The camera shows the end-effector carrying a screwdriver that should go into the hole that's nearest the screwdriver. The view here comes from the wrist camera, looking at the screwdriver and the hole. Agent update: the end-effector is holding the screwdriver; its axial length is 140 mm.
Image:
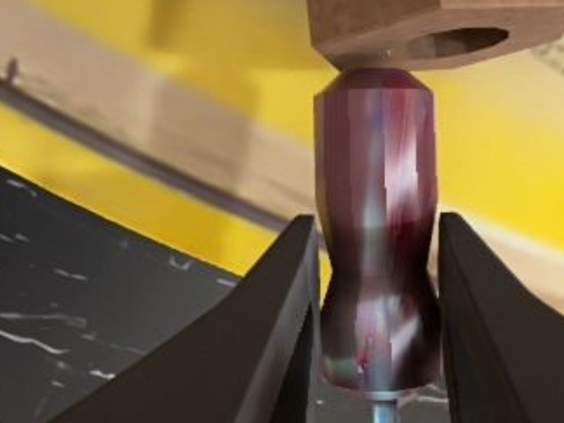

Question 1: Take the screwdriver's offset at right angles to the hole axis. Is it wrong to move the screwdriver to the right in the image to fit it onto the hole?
No
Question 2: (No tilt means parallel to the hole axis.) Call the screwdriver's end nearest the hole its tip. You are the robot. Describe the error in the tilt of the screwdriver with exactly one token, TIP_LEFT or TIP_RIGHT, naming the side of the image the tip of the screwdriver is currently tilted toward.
TIP_RIGHT
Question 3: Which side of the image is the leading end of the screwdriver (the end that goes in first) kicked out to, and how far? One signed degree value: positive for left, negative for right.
-6°
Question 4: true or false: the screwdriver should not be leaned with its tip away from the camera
false
